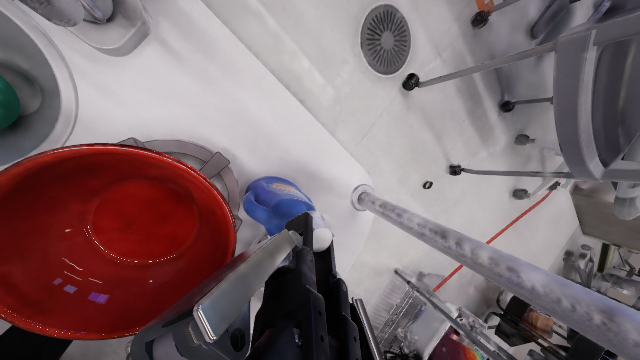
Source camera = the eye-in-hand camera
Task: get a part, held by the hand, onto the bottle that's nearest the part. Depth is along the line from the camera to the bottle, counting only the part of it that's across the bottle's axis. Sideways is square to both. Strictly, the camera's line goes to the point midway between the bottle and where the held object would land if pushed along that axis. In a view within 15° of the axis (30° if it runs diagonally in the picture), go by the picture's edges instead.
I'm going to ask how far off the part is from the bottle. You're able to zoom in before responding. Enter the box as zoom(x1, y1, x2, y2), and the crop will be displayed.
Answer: zoom(250, 160, 350, 260)
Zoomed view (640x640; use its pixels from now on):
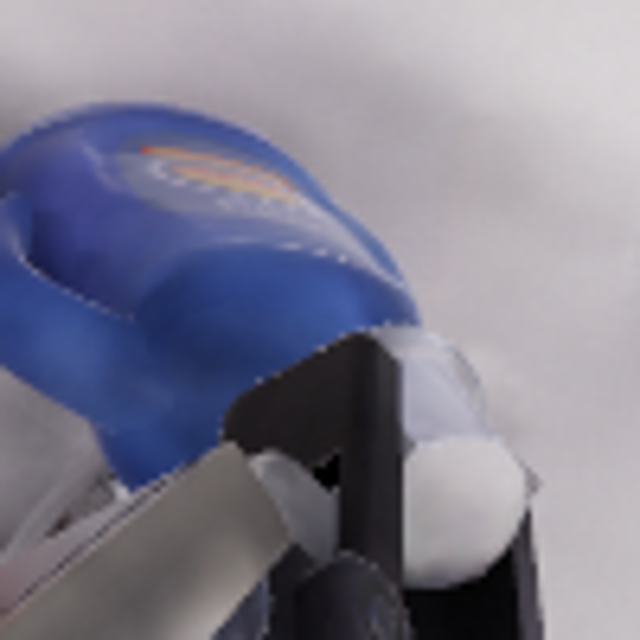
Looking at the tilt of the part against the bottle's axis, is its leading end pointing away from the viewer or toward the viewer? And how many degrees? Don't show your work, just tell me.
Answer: 2° toward
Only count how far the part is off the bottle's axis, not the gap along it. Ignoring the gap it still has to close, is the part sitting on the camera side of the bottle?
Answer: Yes
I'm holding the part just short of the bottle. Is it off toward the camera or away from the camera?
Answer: It's off toward the camera.
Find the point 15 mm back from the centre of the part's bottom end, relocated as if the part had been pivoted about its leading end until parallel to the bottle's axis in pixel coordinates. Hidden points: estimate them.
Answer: (422, 472)
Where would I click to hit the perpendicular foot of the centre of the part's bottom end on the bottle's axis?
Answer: (325, 483)
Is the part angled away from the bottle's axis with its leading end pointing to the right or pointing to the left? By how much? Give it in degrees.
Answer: 1° right
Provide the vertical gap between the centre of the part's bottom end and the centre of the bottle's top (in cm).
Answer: 1.44
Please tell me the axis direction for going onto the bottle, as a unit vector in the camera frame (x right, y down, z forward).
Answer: [-0.38, -0.22, 0.90]
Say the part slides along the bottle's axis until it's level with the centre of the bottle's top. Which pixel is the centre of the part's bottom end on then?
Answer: (344, 374)
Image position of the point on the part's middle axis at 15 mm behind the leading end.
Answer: (422, 476)
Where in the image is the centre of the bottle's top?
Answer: (294, 434)
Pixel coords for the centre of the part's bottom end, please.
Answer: (379, 418)
